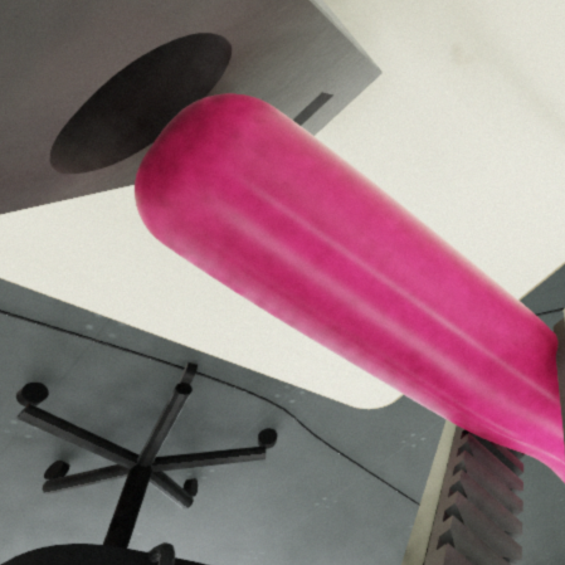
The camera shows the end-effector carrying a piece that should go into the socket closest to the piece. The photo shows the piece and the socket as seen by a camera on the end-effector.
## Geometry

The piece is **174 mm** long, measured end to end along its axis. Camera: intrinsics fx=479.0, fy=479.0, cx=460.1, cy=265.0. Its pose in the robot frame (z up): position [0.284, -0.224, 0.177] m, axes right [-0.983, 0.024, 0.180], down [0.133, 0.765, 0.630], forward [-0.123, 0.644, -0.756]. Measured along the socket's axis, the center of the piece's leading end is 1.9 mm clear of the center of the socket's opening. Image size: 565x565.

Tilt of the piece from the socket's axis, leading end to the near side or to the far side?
near side
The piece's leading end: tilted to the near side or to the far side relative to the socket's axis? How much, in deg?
near side, 4°
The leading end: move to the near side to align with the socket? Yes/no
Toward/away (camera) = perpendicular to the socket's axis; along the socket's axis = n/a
yes
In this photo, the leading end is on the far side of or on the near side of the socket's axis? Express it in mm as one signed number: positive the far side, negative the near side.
3.4
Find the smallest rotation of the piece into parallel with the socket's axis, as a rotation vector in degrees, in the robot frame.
[6, 8, -7]
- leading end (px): (162, 133)
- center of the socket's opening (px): (149, 106)
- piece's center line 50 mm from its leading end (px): (470, 349)
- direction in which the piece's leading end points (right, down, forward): [-0.73, -0.57, -0.37]
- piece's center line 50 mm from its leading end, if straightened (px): (440, 406)
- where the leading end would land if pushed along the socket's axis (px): (149, 120)
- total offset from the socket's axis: 3.6 mm
